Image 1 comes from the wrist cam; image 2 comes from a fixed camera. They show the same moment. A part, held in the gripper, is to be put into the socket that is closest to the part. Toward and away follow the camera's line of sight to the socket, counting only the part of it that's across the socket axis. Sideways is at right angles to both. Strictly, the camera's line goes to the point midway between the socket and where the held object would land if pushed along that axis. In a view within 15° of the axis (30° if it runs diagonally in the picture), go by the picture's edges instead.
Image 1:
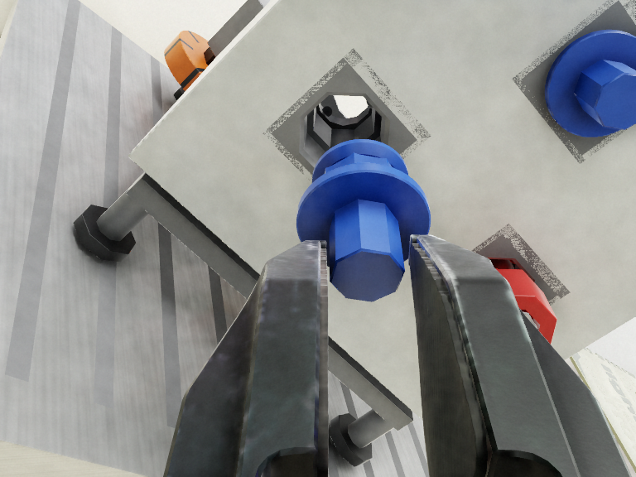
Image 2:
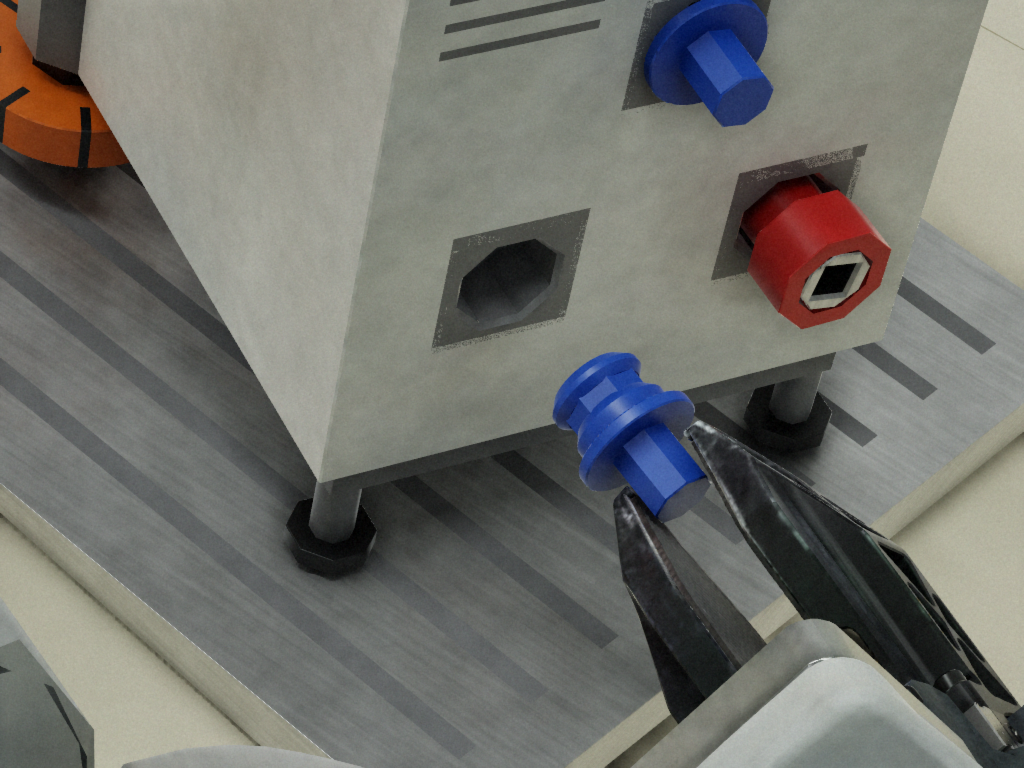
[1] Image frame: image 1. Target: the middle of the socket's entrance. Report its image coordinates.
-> (344, 136)
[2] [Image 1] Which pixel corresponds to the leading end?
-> (359, 174)
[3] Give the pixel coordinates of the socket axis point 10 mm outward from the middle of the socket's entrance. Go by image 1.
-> (344, 151)
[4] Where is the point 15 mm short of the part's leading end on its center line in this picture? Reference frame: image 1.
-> (363, 224)
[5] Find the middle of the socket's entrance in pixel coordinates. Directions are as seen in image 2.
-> (509, 283)
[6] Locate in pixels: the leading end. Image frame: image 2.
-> (588, 381)
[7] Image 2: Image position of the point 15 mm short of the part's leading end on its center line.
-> (639, 444)
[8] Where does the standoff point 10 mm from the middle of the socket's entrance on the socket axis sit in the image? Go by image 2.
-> (534, 321)
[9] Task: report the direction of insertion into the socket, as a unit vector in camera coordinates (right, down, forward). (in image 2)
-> [-0.44, -0.69, 0.58]
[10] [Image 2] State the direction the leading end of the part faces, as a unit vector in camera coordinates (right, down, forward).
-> [-0.57, -0.72, 0.39]
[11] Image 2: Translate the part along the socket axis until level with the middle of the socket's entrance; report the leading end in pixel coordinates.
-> (514, 268)
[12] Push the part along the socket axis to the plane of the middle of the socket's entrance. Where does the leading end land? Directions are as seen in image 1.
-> (357, 127)
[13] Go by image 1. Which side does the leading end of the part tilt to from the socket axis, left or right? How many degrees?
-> 1 deg left
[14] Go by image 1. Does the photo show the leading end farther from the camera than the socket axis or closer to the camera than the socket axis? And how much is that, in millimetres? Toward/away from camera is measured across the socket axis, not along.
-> 2.0 mm closer
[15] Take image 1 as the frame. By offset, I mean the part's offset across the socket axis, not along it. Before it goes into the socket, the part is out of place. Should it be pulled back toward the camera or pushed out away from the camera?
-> Pushed out
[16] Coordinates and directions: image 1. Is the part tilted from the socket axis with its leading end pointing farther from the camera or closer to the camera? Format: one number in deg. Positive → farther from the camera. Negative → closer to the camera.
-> -13
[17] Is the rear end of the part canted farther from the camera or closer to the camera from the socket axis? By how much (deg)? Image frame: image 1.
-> 13 deg farther
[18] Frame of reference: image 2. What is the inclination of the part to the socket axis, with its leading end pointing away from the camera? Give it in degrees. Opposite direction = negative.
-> -12
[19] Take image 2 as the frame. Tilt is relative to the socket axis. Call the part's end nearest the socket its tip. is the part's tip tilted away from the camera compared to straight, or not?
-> no
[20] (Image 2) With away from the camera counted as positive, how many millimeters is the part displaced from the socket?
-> -2.8 mm
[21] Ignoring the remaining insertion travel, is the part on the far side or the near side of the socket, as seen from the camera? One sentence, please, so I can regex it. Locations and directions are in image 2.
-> It is on the near side.
